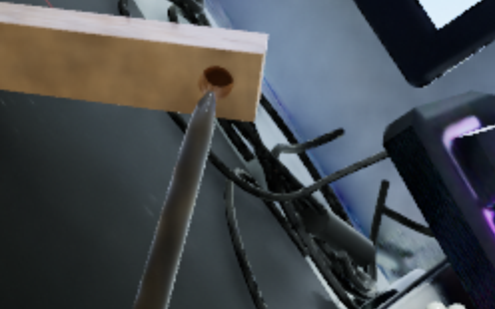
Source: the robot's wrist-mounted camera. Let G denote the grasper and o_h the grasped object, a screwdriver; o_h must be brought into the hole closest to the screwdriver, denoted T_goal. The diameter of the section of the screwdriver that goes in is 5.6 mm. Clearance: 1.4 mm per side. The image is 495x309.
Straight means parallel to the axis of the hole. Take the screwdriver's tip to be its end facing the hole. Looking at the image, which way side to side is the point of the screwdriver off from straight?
Right
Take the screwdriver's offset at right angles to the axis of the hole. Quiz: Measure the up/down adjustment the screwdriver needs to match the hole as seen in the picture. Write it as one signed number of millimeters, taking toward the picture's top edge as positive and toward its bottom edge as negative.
-0.8 mm
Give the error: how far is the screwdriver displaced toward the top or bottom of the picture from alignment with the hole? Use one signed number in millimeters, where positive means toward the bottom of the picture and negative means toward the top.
-0.8 mm
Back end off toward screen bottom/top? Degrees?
Toward screen bottom, 18°
